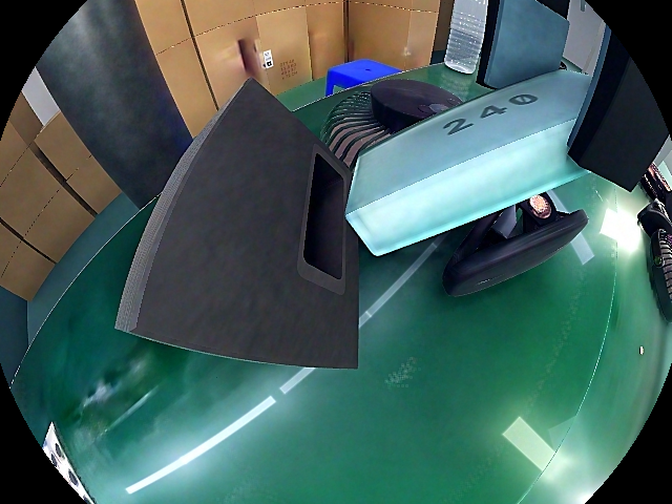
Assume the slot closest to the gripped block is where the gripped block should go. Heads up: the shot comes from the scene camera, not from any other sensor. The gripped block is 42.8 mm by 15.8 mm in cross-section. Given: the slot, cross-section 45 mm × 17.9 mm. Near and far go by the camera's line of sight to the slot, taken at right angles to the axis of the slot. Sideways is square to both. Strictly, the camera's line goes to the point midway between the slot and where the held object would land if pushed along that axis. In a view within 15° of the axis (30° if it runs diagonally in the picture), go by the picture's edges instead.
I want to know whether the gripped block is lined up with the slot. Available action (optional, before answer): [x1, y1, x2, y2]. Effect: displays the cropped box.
[180, 50, 570, 440]
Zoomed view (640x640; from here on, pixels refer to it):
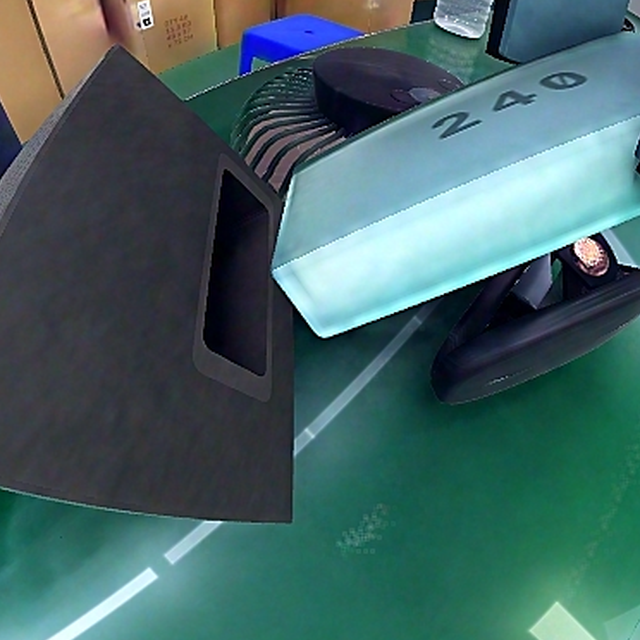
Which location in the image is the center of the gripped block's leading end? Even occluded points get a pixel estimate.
(302, 238)
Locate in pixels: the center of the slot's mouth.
(242, 262)
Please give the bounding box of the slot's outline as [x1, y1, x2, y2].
[201, 166, 269, 379]
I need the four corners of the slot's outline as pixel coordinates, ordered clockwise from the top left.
(224, 166), (269, 210), (265, 379), (201, 345)
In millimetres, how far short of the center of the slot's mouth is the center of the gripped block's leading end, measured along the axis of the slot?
14.1 mm
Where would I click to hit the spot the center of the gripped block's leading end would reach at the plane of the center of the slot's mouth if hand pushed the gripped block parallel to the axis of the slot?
(243, 263)
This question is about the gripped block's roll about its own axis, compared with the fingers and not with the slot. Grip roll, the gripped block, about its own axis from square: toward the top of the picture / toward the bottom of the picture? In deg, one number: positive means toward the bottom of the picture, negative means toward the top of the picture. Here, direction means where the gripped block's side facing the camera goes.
-11.0
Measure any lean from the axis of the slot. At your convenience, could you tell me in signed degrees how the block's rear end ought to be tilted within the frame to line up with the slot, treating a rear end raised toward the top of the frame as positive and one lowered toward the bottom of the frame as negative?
-3.1°
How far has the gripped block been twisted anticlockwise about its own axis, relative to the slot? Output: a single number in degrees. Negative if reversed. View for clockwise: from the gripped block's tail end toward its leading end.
-19.4
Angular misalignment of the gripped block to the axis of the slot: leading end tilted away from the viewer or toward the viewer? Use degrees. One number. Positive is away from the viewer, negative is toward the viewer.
-4.3
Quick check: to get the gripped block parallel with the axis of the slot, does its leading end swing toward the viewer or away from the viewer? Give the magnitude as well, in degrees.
4.3 degrees away
